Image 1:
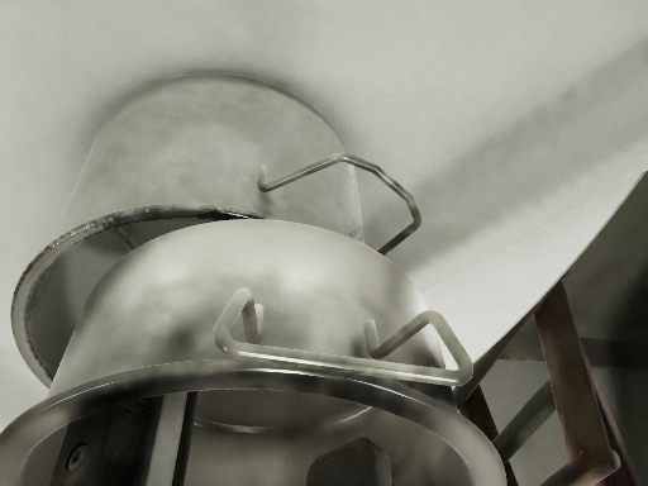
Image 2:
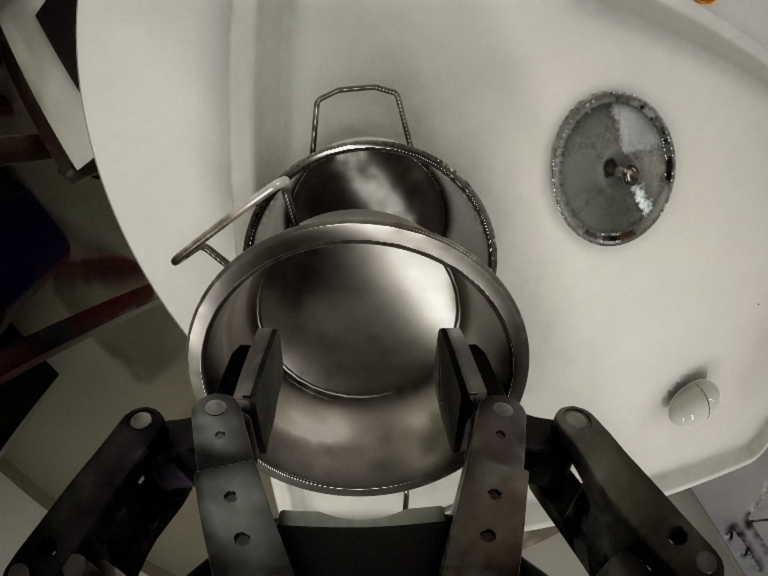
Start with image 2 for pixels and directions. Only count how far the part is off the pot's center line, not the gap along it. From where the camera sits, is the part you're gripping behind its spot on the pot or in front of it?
Behind
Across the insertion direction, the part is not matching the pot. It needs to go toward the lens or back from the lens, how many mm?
Toward the lens, 16.4 mm.
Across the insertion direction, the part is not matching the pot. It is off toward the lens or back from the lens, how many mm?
Back from the lens, 16.4 mm.
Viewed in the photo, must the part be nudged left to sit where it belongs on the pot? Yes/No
No
